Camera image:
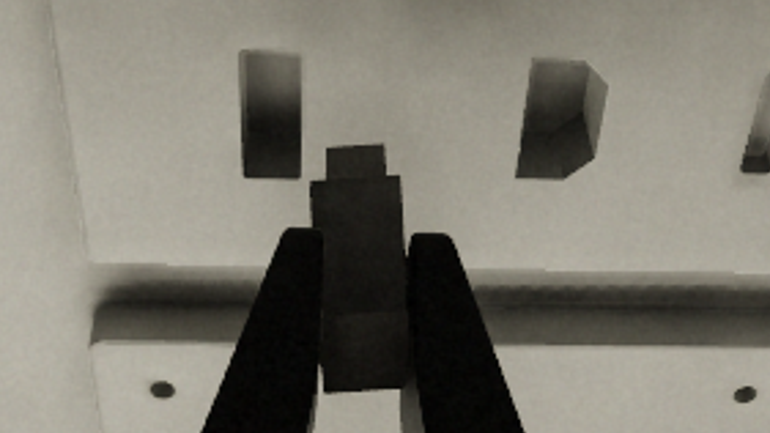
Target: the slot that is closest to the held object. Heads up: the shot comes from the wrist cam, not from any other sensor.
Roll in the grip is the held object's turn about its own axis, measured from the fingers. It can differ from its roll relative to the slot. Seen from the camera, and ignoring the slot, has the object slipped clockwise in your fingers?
No
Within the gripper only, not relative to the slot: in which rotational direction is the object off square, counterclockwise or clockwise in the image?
Counterclockwise
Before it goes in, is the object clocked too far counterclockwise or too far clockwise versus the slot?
counterclockwise
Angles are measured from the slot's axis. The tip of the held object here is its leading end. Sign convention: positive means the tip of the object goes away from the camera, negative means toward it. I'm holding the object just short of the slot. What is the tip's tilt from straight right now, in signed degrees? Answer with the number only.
8
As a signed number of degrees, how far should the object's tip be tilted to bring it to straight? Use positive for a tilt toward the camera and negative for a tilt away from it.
+8°
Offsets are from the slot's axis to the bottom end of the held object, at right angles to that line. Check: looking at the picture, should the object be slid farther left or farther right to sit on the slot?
Farther left
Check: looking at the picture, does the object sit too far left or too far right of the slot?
Too far right
